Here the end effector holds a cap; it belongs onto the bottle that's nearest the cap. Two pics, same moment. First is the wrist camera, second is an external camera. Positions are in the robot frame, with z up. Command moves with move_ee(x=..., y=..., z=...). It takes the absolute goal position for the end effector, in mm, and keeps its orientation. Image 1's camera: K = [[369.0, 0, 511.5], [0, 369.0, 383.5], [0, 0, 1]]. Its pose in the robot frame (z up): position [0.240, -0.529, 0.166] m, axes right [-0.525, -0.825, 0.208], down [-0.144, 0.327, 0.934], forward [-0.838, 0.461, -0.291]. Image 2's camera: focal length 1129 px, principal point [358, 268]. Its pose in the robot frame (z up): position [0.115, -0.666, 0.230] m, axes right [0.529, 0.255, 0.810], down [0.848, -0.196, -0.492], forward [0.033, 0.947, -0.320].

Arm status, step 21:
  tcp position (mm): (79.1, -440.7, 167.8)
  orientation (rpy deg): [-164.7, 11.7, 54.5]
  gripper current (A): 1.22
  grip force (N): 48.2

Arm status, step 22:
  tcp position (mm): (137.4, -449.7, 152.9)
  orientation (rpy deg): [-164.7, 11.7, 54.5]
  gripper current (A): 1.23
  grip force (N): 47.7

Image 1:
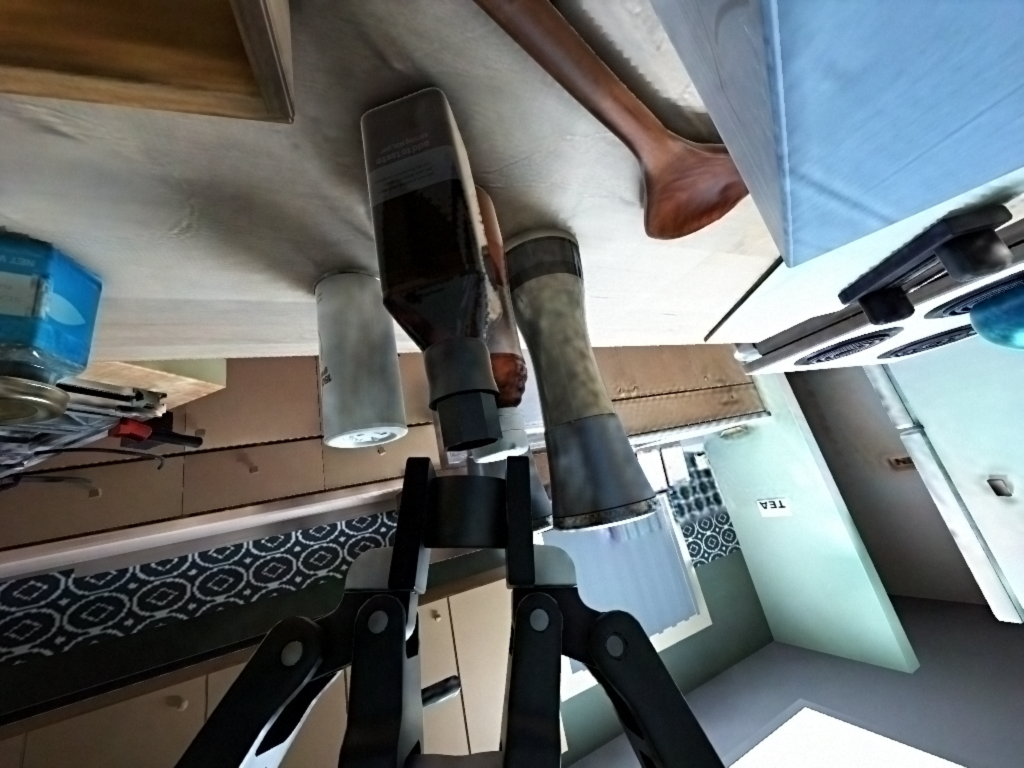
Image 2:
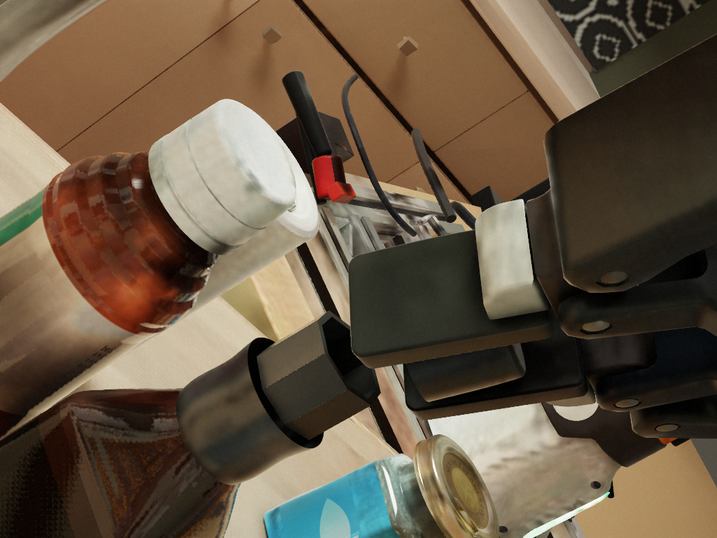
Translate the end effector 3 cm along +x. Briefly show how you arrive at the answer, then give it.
Now at (137.4, -449.7, 152.9)
Move by (30.0, 0.0, 0.0)
x: 137.4 + 30.0 = 167.4
y: -449.7 + 0.0 = -449.7
z: 152.9 + 0.0 = 152.9
So: move_ee(x=167.4, y=-449.7, z=152.9)
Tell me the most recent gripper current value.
1.23 A
